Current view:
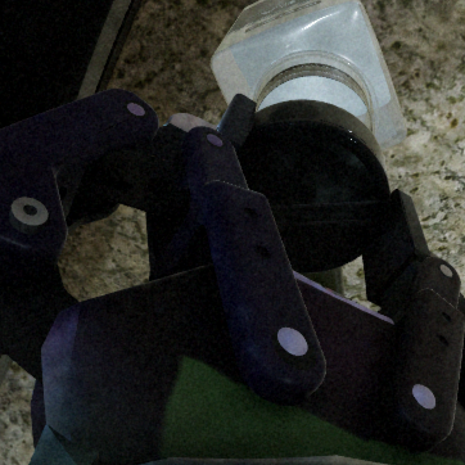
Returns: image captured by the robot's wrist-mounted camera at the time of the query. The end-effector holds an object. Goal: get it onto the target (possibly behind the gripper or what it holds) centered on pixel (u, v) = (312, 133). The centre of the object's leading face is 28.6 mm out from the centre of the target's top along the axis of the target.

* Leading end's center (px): (304, 175)
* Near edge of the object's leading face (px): (303, 98)
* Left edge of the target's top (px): (248, 133)
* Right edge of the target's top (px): (376, 132)
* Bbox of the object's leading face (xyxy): [224, 99, 385, 241]
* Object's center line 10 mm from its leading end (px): (302, 190)
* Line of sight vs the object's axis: 29°
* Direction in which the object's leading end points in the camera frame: [0.02, -0.46, 0.89]
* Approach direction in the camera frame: [-0.02, -0.47, 0.88]
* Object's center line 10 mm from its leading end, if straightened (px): (304, 190)
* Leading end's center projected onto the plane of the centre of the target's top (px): (304, 139)
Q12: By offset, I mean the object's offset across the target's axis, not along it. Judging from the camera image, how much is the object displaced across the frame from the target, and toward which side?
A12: 3 mm toward the left
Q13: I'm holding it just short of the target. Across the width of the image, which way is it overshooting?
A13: To the left.
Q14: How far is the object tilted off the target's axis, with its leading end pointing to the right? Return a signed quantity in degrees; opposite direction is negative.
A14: 3
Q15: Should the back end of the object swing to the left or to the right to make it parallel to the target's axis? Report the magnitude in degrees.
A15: 3° right
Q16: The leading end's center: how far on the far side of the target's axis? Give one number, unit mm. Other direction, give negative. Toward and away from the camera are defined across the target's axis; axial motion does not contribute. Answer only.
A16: 3
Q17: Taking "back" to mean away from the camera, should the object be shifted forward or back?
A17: forward
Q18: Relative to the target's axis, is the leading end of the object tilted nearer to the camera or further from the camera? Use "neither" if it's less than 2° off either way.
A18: neither
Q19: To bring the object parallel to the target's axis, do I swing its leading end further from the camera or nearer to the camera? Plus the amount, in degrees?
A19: 0°
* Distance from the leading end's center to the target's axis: 4 mm
